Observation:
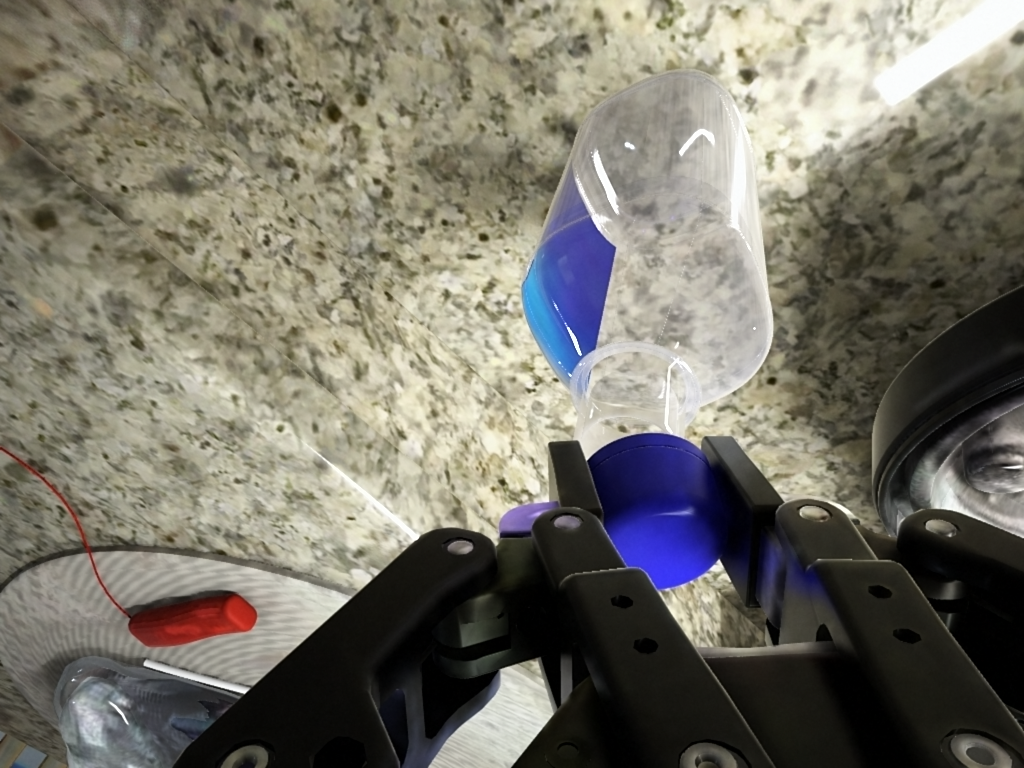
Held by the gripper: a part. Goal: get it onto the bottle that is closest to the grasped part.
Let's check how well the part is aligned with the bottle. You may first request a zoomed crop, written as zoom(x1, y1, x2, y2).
zoom(490, 360, 770, 640)
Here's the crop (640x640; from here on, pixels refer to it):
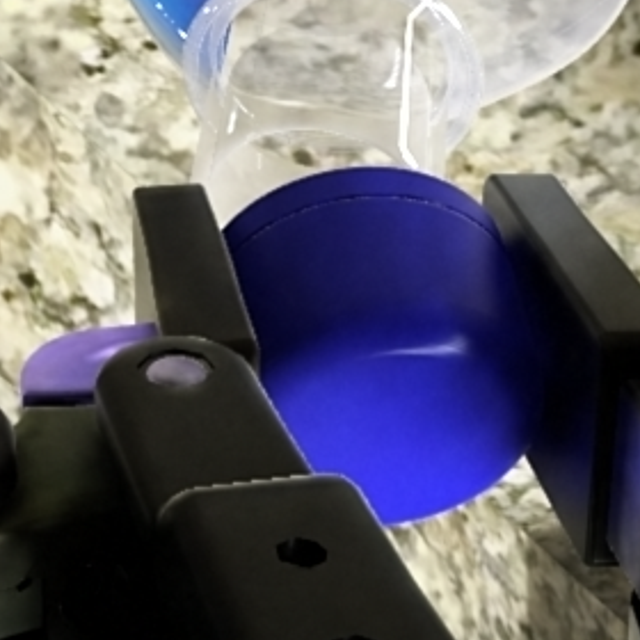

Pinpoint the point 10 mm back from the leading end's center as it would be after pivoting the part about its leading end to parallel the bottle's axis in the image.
[342, 357]

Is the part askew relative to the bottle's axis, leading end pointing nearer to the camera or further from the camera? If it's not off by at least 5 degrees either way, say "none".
none

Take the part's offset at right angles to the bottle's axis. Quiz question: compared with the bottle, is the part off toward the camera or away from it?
Away from it

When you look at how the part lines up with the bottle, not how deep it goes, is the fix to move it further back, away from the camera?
No

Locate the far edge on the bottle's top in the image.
[304, 299]

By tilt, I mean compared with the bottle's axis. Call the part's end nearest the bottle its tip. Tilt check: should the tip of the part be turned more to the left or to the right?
right

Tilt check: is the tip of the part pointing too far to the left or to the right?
left

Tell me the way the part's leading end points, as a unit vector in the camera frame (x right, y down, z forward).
[-0.03, -0.61, 0.79]

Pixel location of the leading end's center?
[349, 279]

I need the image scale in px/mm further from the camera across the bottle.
7.2

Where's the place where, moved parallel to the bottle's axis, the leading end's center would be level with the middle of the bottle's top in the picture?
[354, 234]

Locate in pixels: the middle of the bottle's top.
[313, 212]

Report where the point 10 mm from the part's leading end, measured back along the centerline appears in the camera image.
[368, 356]
